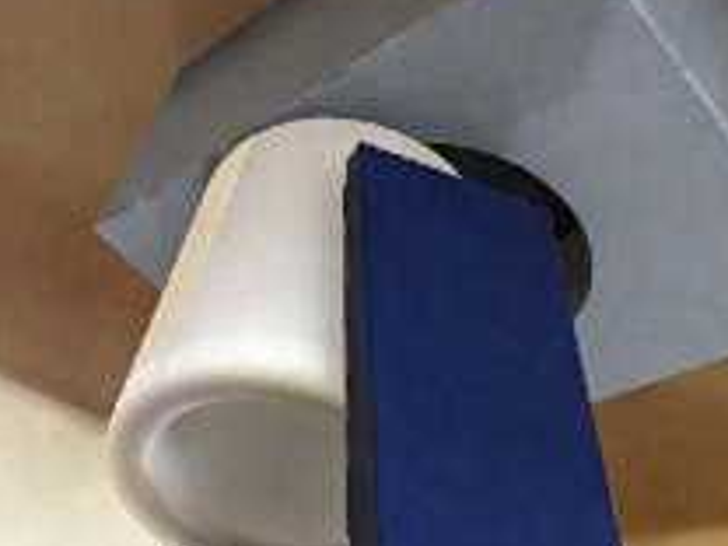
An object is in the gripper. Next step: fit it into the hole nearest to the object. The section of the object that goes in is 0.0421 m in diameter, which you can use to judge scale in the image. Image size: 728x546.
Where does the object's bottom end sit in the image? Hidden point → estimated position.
(343, 237)
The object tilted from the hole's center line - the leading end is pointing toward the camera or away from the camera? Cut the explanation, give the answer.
Away
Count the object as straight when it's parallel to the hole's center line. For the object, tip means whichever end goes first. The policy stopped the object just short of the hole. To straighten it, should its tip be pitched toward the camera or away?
Its tip should be pitched toward the camera.
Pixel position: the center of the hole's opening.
(439, 264)
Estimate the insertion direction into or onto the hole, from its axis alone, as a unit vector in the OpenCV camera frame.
[0.25, -0.71, 0.66]
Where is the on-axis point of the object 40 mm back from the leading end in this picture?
(287, 443)
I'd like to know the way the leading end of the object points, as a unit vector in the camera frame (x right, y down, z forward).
[0.22, -0.70, 0.69]
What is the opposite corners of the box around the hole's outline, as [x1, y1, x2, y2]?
[295, 144, 591, 366]
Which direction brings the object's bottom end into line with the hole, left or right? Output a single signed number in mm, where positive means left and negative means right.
-14.5
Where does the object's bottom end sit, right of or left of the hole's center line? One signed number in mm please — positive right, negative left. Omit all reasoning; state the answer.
-14.5
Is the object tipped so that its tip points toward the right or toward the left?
Its tip points toward the left.
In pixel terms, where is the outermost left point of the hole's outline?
(296, 226)
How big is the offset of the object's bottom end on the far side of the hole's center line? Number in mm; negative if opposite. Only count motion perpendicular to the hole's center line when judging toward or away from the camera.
-1.2
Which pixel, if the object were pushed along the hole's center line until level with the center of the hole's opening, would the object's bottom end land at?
(344, 232)
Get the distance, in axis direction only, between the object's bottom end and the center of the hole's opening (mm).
1.0 mm
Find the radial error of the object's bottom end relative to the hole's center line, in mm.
14.6 mm
